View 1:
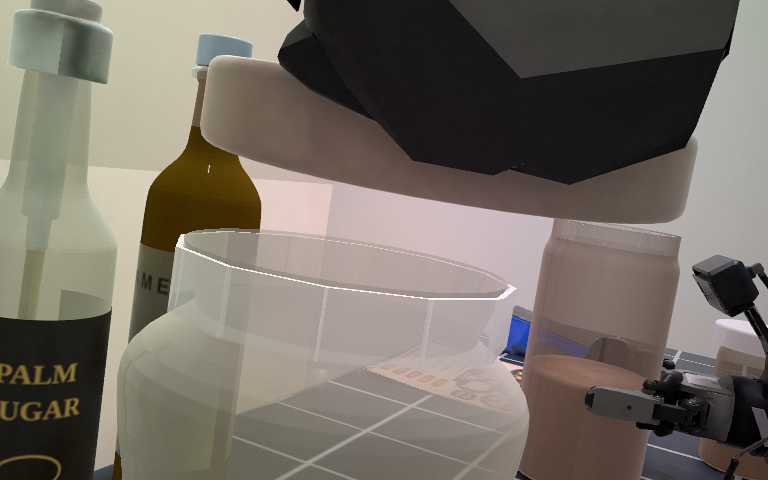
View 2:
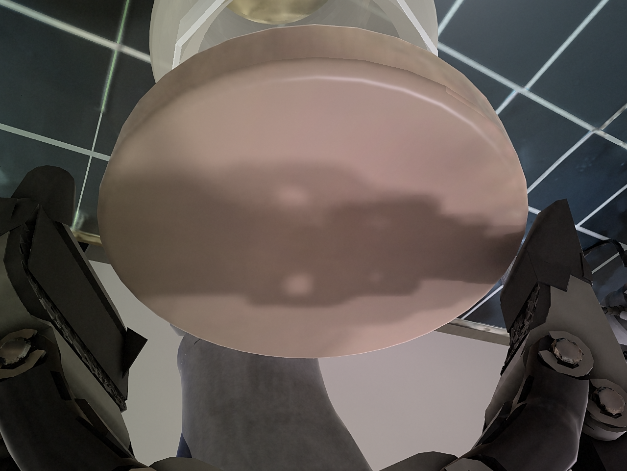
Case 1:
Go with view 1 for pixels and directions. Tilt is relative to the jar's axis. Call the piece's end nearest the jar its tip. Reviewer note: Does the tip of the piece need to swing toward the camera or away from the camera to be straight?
The tip needs to swing 5° toward the camera.
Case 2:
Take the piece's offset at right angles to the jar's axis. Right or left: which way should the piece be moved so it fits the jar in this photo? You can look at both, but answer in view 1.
left
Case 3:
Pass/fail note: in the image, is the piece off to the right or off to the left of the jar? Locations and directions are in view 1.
Off to the right
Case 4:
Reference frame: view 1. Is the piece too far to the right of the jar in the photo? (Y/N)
Y
